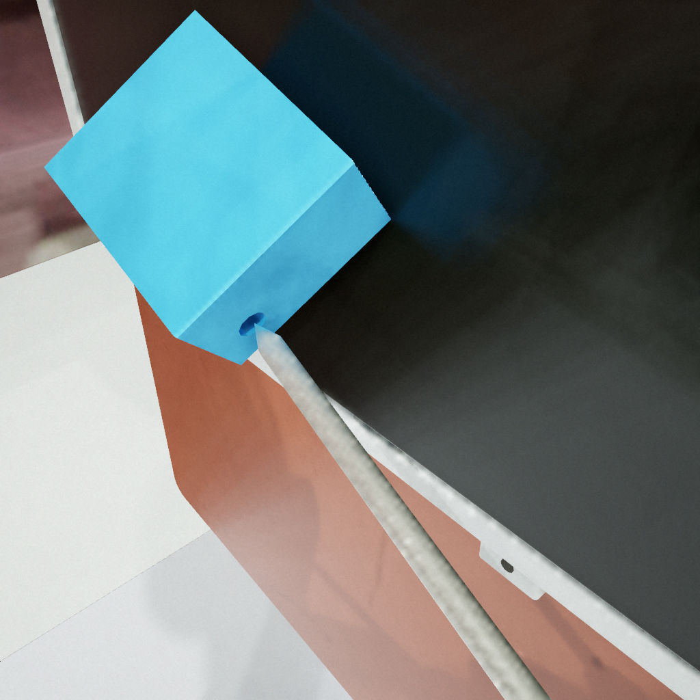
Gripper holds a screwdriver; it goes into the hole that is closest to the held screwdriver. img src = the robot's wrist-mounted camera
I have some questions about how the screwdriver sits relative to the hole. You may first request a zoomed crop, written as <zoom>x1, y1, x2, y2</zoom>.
<zoom>190, 300, 320, 430</zoom>
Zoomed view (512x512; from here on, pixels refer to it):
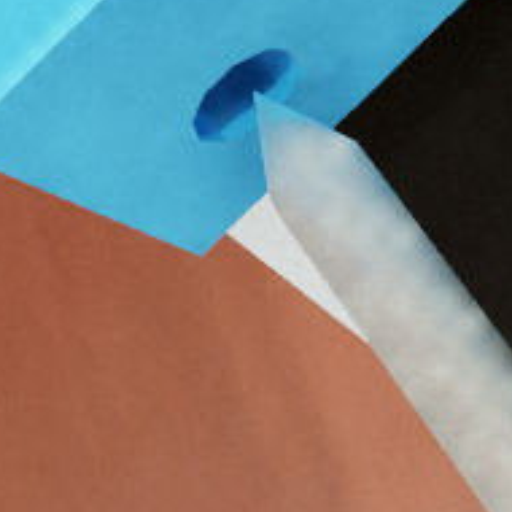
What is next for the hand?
Tilt the screwdriver's rear end 3° to the right and 8° further from the camera, pivoting on its leading end. Then guide it straight in.
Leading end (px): (252, 90)
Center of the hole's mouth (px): (247, 96)
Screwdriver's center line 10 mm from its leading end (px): (362, 240)
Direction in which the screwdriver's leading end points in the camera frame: [-0.54, -0.67, 0.50]
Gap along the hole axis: 0.0 cm
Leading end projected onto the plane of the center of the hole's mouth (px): (252, 89)
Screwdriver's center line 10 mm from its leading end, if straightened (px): (382, 245)
